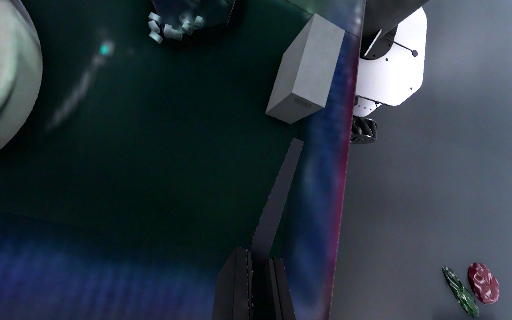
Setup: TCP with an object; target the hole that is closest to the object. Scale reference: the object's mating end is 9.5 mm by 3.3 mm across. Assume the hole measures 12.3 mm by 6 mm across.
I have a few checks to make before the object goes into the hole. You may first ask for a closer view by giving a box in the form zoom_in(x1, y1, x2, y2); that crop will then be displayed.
zoom_in(230, 70, 370, 210)
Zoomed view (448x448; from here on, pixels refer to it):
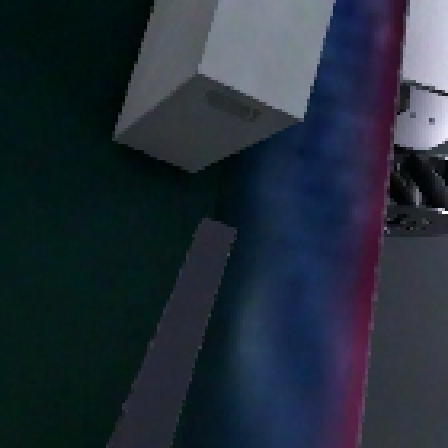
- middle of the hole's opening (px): (230, 106)
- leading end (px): (219, 223)
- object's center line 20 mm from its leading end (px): (184, 317)
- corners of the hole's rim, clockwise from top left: (196, 99), (211, 88), (265, 113), (248, 122)
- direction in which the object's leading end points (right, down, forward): [0.36, -0.93, 0.11]
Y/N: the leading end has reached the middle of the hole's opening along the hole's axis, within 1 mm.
no
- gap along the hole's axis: 22.7 mm
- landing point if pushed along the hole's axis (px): (248, 119)
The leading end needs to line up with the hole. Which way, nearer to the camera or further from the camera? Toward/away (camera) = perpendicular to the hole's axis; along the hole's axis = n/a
nearer
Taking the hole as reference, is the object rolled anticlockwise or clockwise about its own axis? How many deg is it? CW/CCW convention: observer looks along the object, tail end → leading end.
Can't tell exactly from this view: probably between 4 deg clockwise and 27 deg anticlockwise. I'd look again from closer, or from another side.
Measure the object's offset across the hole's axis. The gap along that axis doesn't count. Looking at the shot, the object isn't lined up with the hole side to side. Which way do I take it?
Left
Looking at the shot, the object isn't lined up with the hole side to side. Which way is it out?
Right
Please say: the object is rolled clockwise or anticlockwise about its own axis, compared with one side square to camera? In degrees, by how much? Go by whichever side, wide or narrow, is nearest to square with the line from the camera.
Hard to tell from this view: somewhere between 38 deg clockwise and 7 deg clockwise. A closer look or another angle would help.
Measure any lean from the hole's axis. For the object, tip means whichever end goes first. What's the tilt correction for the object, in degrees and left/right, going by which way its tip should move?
4° left
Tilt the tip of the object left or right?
Left
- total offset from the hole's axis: 5.7 mm
